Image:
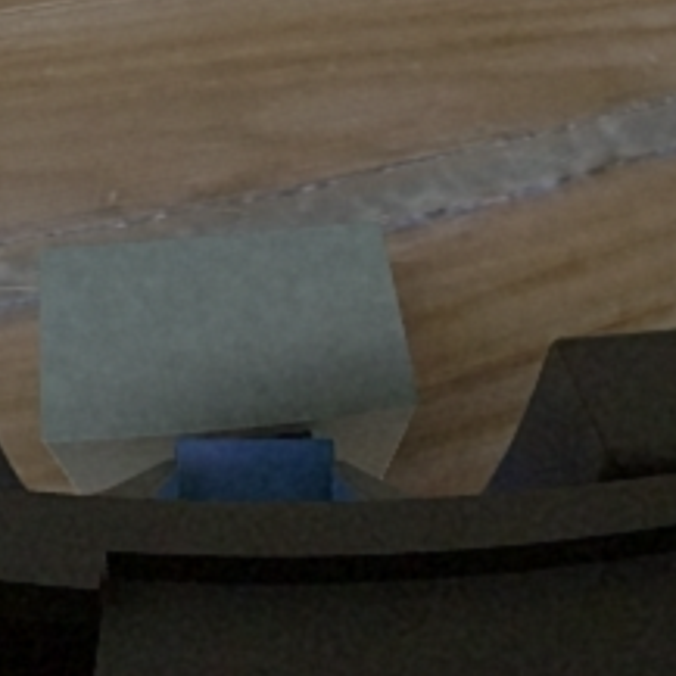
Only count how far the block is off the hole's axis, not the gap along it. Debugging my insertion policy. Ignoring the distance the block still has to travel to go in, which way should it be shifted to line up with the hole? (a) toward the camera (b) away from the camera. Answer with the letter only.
b
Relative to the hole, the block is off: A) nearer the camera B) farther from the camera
A
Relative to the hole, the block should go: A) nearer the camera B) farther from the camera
B
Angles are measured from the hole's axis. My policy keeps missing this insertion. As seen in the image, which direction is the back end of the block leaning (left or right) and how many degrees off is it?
Left, 7 degrees
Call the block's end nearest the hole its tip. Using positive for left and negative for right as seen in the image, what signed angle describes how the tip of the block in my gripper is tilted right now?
-7°
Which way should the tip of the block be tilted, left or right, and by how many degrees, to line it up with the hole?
Left, 7 degrees
